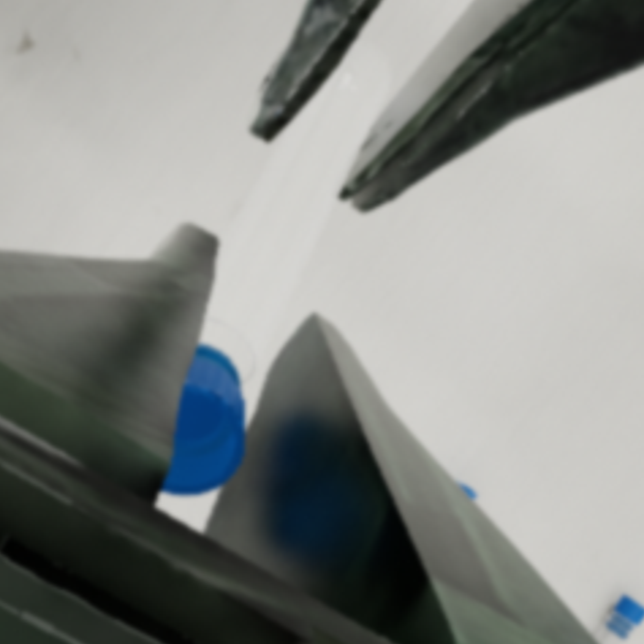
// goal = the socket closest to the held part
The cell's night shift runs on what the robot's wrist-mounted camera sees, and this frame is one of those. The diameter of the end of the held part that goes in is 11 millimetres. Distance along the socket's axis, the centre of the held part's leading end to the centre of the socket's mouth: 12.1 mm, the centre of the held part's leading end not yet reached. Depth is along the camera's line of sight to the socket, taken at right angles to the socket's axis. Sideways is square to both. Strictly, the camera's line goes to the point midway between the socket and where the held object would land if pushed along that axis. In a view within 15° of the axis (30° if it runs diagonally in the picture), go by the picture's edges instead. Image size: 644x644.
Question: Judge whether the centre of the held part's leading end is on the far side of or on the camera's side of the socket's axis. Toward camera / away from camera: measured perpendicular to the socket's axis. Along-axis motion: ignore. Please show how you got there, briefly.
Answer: Leading end at [194, 381], socket at [211, 353]
Gap along the axis ≈ 12.1 mm
Pushed straight in, it lands at [229, 316]
Its miss has a component of 41.1 px towards the camera
Scale that way ≈ 5.35 px/mm
Offset = 41.1 / 5.35 = 7.7 mm
=> Camera's side
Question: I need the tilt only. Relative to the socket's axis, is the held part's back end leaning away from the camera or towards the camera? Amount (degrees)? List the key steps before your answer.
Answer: If it were straight, the held part would be seen about 50° from end-on
It's seen about 22° from end-on
Its back end leans 50 - 22 = 28° towards the camera, so its leading end points away from the camera
=> Towards, 28°
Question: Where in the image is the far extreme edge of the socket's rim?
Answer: [198, 378]
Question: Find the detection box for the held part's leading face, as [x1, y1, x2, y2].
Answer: [148, 338, 241, 424]
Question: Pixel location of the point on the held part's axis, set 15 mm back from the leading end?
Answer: [184, 435]
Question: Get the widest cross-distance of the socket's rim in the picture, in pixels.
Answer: 88 px
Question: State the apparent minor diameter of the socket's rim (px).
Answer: 58 px
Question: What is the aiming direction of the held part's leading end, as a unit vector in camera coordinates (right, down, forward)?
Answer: [0.01, -0.36, 0.93]
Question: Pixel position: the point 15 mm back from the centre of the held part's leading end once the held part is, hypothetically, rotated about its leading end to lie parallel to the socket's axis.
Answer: [145, 475]
